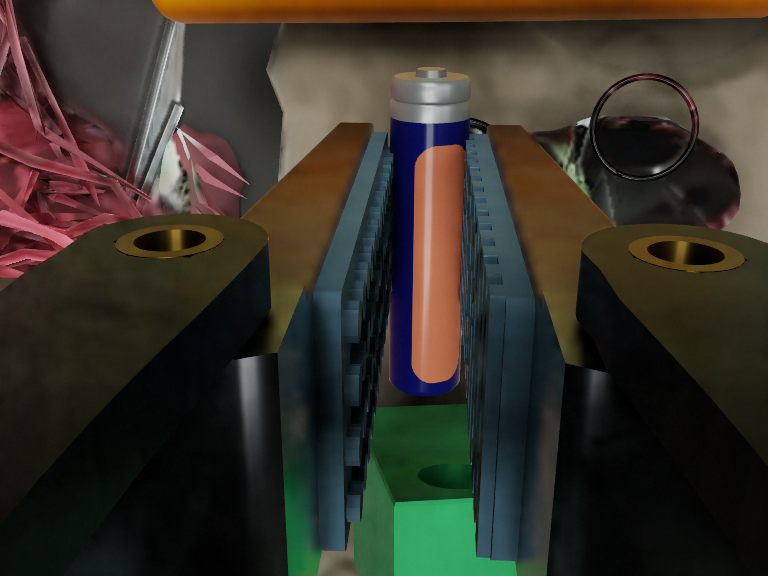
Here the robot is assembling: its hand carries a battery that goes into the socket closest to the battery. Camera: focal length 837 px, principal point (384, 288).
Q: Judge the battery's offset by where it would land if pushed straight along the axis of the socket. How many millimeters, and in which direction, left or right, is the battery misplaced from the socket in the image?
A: 4.7 mm, left
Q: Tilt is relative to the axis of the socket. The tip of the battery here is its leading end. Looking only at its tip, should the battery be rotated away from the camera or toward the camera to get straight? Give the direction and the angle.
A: Toward the camera, 15°
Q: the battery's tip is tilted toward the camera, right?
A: no
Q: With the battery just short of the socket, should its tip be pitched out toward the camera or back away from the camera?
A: Out toward the camera
